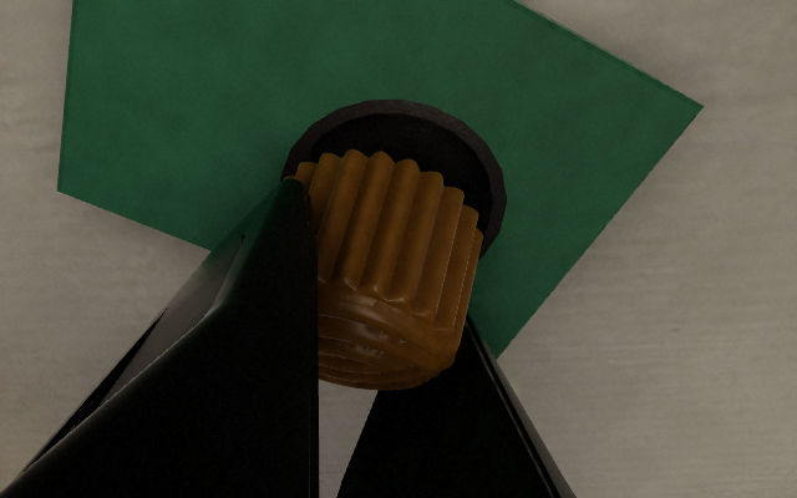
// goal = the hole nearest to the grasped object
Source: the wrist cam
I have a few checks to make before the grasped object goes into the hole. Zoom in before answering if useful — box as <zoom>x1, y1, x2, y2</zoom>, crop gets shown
<zoom>160, 50, 600, 490</zoom>
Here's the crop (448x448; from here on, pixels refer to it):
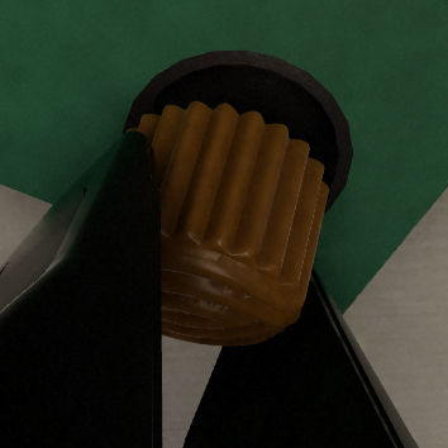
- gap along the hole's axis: 5.9 mm
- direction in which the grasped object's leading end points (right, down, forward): [0.19, -0.75, 0.64]
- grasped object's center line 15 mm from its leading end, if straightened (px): (212, 240)
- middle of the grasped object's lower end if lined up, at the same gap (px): (234, 177)
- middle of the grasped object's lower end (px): (223, 178)
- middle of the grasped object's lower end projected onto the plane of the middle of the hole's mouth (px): (226, 159)
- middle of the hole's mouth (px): (236, 158)
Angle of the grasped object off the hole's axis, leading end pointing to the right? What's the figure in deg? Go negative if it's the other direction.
+5.5
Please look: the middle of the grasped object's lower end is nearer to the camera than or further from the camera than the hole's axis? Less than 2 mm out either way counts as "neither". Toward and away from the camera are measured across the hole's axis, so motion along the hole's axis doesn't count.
neither
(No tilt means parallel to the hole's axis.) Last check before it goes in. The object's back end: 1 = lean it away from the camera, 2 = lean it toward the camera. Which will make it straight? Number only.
2
